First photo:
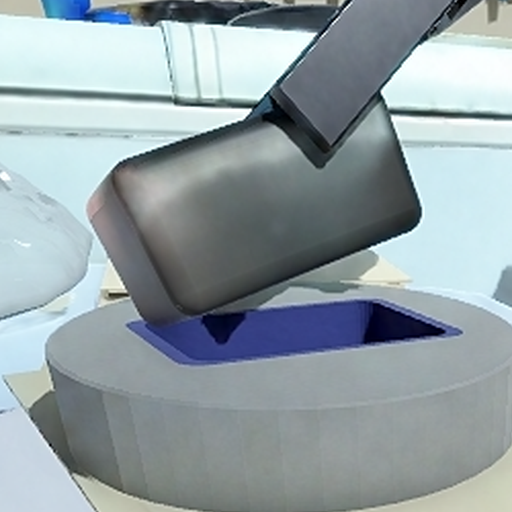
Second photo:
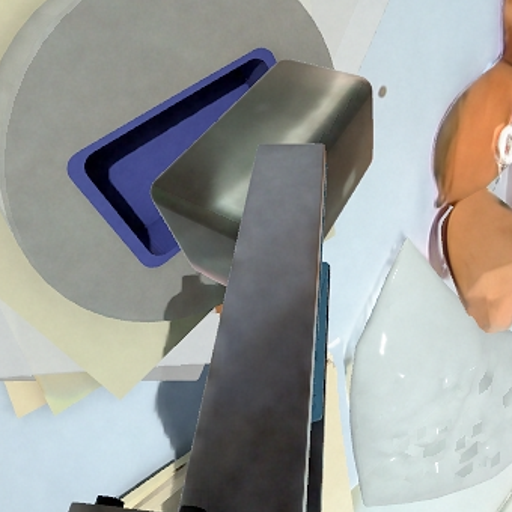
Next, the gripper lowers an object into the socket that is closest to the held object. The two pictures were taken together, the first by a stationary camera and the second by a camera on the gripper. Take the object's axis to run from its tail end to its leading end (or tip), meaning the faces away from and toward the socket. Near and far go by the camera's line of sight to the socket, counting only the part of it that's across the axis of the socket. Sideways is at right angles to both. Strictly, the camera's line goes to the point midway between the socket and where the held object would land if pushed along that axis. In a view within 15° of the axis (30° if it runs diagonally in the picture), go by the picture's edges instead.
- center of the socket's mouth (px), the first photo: x=298, y=328
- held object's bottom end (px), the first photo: x=287, y=280
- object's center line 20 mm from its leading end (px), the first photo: x=258, y=213
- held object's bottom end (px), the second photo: x=233, y=154
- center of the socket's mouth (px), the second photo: x=208, y=152
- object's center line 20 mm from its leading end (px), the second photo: x=279, y=171
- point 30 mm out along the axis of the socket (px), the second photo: x=252, y=174
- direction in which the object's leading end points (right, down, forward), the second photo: [-0.85, -0.30, 0.44]
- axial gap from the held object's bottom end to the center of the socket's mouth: 16 mm
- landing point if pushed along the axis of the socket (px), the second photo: x=212, y=144
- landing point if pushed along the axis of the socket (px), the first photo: x=291, y=330

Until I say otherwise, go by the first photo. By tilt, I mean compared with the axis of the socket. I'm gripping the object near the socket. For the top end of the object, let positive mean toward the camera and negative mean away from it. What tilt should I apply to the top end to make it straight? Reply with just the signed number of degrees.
10.0

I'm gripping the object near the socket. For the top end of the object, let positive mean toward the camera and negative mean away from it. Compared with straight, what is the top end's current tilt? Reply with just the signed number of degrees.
-10.0

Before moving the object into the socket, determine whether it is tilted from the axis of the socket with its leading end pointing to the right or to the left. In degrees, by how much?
20.3° right

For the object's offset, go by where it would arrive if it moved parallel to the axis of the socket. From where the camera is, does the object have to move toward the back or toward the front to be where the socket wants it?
back
